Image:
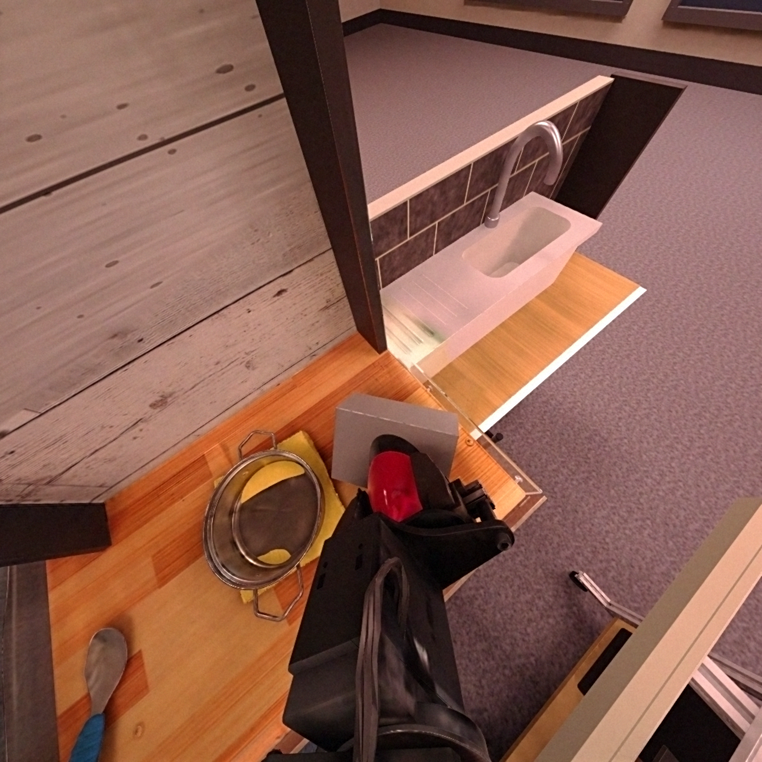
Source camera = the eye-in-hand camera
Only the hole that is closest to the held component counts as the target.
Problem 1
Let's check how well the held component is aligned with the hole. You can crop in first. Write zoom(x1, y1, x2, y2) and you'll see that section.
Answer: zoom(350, 420, 480, 550)
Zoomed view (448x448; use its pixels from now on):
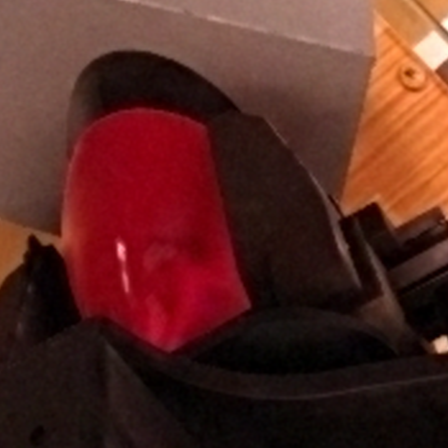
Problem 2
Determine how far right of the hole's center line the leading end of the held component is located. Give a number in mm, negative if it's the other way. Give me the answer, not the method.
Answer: 4.4
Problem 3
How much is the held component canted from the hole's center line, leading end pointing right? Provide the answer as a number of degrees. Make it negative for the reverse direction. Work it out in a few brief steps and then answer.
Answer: Leading end at (156, 198)
30 mm back along its center line: (161, 309)
If it were straight, that would be at (120, 305)
The difference has a component of 40.3 px right
At about 5.93 px/mm, that's 40.3 / 5.93 = 6.8 mm
Its tail end leans asin(6.8 / 30) = 13° that way, so its leading end points left
Final answer: -13
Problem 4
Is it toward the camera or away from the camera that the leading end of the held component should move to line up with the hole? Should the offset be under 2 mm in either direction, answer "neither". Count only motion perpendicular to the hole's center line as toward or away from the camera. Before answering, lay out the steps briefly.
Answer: Leading end at (156, 198), hole at (153, 144)
Gap along the axis ≈ 10.8 mm
Pushed straight in, it lands at (167, 167)
Its miss has a component of 16.5 px away from the camera
Scale that way ≈ 3.88 px/mm
Offset = 16.5 / 3.88 = 4.3 mm
Final answer: Toward
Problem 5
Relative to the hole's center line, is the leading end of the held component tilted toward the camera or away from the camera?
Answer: Away
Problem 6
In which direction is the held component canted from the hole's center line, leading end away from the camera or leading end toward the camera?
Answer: Away
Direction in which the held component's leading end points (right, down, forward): [0.03, -0.26, 0.96]
